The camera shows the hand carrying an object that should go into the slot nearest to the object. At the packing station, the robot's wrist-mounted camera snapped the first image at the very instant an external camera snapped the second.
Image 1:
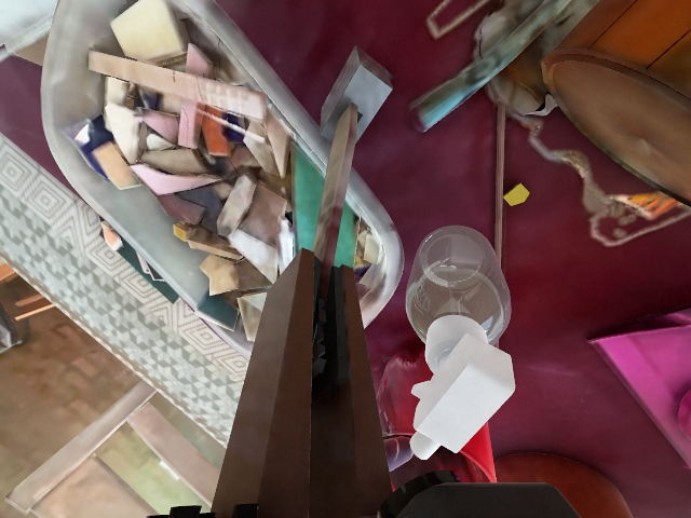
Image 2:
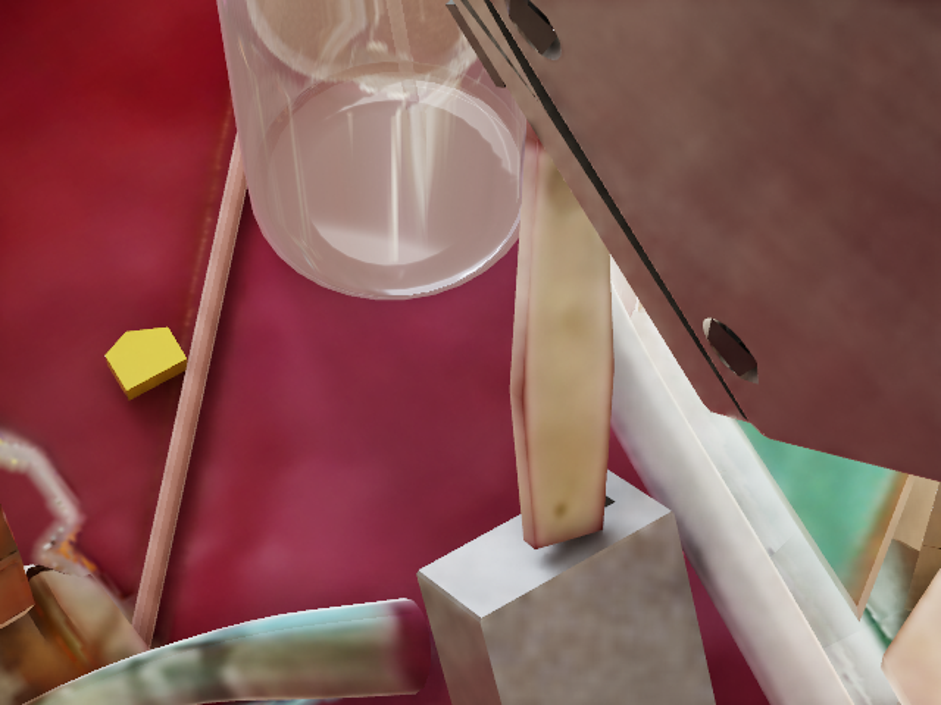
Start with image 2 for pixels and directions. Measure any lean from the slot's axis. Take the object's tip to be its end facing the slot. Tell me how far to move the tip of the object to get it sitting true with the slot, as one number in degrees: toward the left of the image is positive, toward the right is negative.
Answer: -13°
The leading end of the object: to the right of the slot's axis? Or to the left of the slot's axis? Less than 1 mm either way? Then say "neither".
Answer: left
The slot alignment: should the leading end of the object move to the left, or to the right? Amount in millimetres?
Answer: 2 mm right
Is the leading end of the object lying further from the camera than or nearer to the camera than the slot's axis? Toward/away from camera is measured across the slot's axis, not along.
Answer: nearer
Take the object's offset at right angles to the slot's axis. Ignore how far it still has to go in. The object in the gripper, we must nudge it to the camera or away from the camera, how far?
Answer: Away from the camera, 7 mm.
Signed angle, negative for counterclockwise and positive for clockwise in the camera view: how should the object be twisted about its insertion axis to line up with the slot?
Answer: -3°
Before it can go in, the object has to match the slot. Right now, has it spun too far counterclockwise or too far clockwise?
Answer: clockwise
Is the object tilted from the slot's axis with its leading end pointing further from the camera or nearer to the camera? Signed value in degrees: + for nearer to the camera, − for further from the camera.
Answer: 6
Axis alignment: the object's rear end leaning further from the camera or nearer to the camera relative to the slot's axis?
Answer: further
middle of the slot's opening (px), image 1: (351,125)
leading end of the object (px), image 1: (347,113)
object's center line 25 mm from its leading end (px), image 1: (341,145)
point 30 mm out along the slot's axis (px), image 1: (354,153)
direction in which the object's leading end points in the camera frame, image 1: [0.11, -0.84, 0.53]
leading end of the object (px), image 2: (563,536)
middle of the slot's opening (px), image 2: (569,518)
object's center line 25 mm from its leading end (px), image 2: (564,392)
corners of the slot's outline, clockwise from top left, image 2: (522,534), (600,491), (615,501), (537,545)
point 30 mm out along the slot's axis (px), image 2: (531,361)
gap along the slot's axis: 1 mm
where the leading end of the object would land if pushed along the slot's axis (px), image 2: (564,543)
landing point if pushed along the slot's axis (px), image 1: (347,112)
